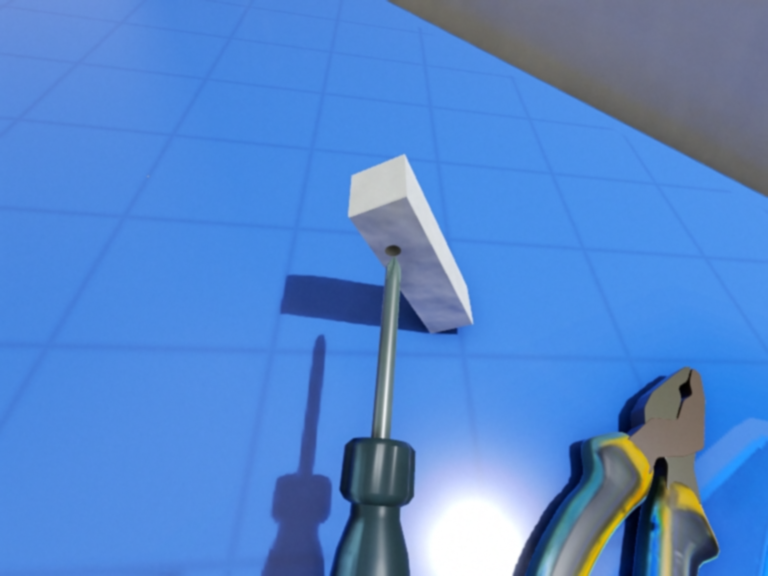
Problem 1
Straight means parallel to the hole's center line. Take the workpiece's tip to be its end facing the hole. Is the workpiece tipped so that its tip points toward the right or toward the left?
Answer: Its tip points toward the right.
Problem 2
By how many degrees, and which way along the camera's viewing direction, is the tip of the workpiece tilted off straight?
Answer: 8.6° toward the camera
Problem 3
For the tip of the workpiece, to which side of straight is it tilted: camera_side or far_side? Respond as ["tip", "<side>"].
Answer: ["tip", "camera_side"]
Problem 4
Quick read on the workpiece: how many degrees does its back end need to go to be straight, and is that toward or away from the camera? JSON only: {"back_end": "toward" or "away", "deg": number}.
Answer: {"back_end": "toward", "deg": 8.6}
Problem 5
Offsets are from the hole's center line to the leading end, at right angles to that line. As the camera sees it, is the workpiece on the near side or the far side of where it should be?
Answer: the near side
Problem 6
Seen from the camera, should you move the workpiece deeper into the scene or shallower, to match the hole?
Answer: Deeper
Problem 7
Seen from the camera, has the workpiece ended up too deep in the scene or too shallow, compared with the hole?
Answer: Too shallow
